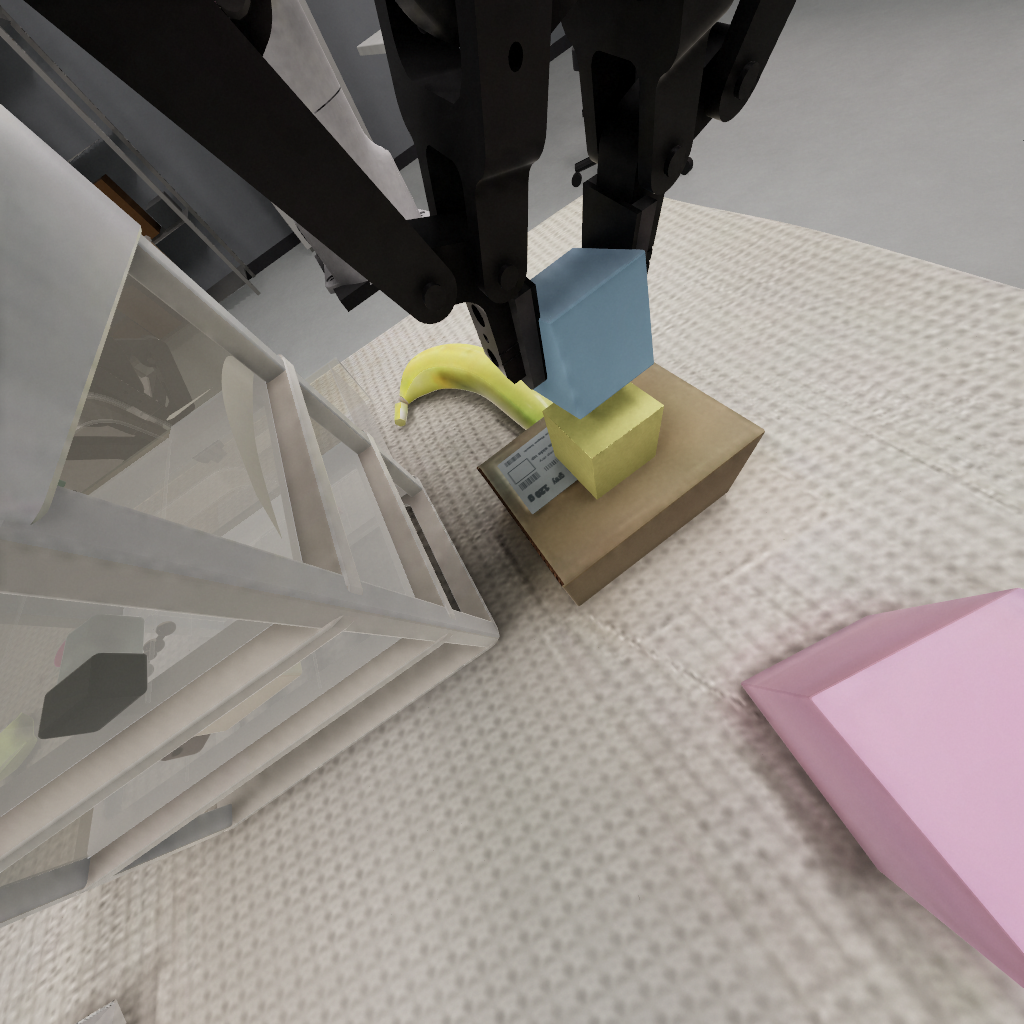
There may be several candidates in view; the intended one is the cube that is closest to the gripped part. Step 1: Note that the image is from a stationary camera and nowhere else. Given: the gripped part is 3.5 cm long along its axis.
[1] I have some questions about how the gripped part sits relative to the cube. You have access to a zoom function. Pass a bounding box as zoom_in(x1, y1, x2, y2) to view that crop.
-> zoom_in(450, 220, 750, 520)
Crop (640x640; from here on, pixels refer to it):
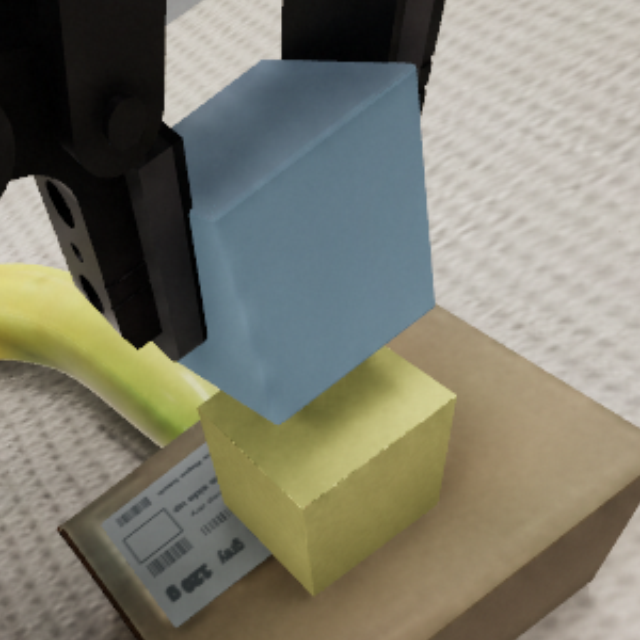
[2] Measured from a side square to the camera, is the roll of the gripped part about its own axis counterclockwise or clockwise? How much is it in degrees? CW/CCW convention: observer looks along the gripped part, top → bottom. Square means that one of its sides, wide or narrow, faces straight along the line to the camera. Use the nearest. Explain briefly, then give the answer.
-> Across its bottom, its midline runs from [222, 392] to [367, 282]
Square to the camera, that would run from [207, 370] to [390, 301]
So it's rolled about 30° counterclockwise
Answer: counterclockwise, 30°
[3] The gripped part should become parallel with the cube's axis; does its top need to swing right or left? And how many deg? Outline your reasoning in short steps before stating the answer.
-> Bottom at [295, 337]
30 mm back along its center line: [250, 166]
If it were straight, that would be at [276, 177]
The difference has a component of 25.8 px left
At about 7.12 px/mm, that's 25.8 / 7.12 = 3.6 mm
Its top leans asin(3.6 / 30) = 7° that way, so its bottom points right
Answer: right, 7°
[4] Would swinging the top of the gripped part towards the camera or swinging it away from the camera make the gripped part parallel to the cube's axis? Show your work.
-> If it were straight, the gripped part would be seen about 47° from end-on
It's seen about 57° from end-on
Its top leans 57 - 47 = 10° away from the camera, so its bottom points towards the camera
Answer: towards
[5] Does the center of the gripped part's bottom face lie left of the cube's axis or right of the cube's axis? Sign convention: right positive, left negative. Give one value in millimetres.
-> -2.8
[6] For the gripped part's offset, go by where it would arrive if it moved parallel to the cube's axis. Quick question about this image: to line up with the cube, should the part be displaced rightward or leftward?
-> It should be displaced rightward.
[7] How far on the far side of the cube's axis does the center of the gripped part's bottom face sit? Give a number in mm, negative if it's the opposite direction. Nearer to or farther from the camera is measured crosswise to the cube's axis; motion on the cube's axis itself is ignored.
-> 4.6
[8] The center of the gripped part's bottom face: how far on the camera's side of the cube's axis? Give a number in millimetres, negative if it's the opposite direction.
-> -4.6
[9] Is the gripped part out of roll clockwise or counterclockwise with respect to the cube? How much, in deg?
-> counterclockwise, 1°
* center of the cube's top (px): [317, 401]
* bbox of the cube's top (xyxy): [193, 306, 459, 510]
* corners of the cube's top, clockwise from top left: [193, 407], [330, 306], [459, 394], [302, 510]
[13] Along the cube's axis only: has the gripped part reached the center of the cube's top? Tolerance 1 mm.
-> no
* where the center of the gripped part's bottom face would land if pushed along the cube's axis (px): [300, 386]
